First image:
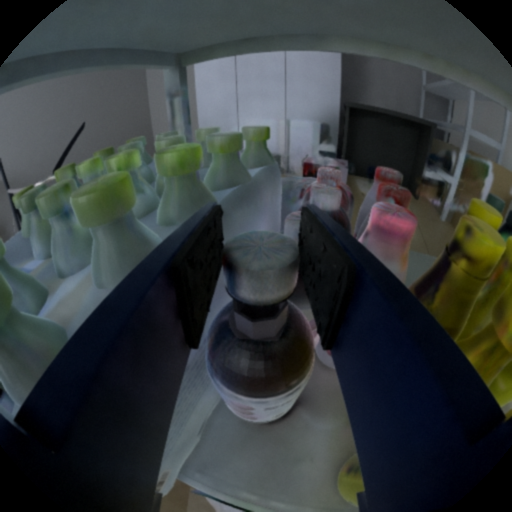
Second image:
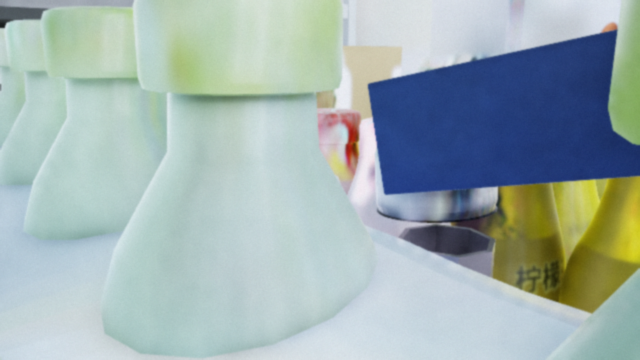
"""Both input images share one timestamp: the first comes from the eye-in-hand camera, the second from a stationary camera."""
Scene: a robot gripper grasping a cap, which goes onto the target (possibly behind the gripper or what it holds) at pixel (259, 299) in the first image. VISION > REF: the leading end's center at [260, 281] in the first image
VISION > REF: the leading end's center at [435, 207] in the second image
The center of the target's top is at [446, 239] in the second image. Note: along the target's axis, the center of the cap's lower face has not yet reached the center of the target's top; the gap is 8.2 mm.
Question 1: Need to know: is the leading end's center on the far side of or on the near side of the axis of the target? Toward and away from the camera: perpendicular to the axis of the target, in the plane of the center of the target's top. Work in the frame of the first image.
Far side

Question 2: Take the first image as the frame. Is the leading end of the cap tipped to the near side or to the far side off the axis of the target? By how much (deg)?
Near side, 5°
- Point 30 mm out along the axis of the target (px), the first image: [258, 246]
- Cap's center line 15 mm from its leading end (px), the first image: [260, 252]
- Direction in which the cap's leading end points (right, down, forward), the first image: [0.01, 0.83, 0.55]
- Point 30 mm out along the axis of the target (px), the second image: [452, 128]
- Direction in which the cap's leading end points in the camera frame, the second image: [0.06, 0.98, 0.17]
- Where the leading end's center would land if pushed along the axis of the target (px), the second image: [434, 236]
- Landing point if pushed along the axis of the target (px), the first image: [260, 293]

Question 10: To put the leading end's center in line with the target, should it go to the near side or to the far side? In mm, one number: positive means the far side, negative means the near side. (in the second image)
-2
